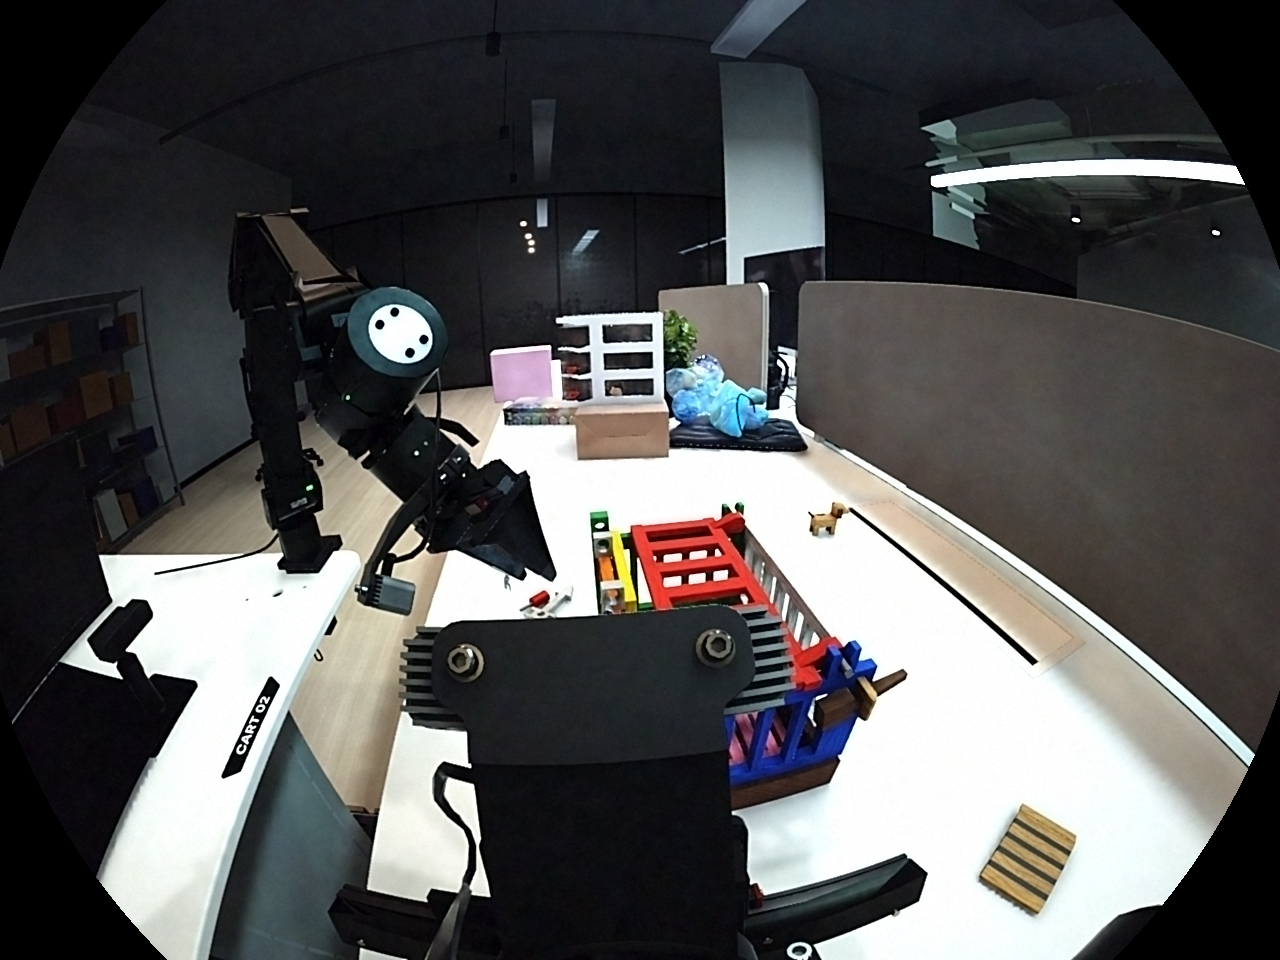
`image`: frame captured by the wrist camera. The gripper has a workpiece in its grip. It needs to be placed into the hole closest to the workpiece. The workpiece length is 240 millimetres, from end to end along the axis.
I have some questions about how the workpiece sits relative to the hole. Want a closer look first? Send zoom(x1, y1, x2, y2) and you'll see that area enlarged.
zoom(550, 550, 650, 650)
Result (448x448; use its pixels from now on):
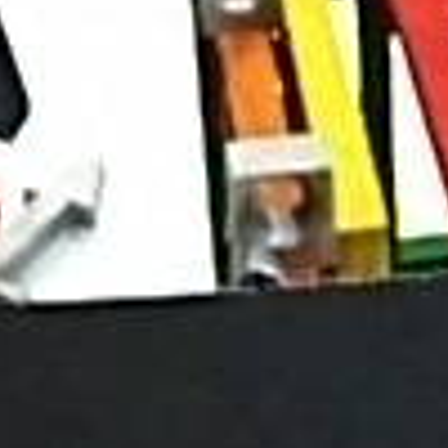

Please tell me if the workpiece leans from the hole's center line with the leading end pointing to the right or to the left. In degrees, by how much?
Can't tell exactly from this view: somewhere between 10° left and 21° right. A closer look or another angle would help.

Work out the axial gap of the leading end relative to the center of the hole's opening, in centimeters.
0.4

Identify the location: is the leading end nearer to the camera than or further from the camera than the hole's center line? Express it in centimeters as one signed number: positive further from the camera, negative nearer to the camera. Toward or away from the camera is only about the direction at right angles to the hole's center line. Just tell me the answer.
+0.4

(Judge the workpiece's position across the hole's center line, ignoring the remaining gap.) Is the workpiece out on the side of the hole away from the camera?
Yes

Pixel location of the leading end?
(258, 257)

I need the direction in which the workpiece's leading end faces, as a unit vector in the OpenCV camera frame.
[-0.08, -0.45, 0.89]

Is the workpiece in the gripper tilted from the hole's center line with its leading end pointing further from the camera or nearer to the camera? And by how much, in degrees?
Can't tell exactly from this view: probably between 20° nearer and 11° further. I'd look again from closer, or from another side.

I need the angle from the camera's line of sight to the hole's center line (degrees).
36

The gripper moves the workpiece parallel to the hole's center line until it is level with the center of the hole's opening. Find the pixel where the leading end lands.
(255, 241)

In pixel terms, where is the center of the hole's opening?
(284, 212)
